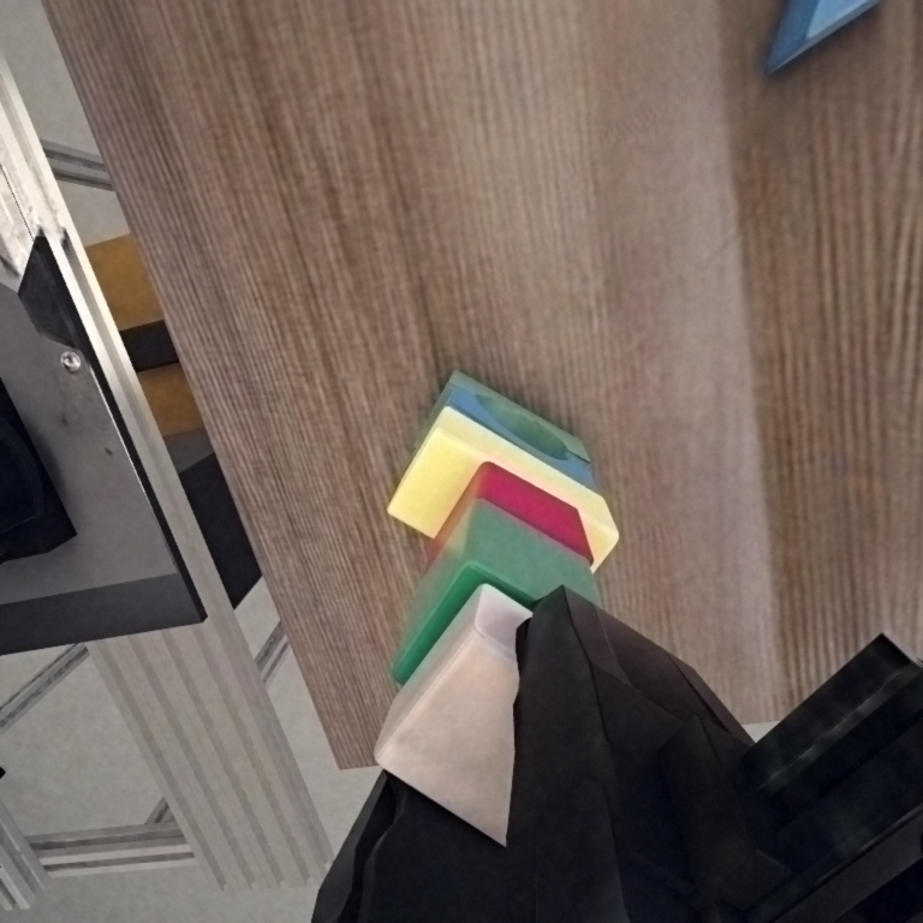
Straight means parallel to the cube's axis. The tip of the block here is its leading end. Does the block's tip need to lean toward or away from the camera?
It needs to lean toward the camera.
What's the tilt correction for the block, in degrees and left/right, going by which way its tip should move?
4° left
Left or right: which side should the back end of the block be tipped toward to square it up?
Right
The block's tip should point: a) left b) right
a
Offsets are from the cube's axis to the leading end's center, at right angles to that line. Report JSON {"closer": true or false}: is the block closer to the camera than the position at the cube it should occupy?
{"closer": false}
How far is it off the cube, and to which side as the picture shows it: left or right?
2.3 mm to the right
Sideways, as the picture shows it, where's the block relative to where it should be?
Too far right
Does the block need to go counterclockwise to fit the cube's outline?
Yes
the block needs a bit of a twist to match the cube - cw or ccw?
ccw
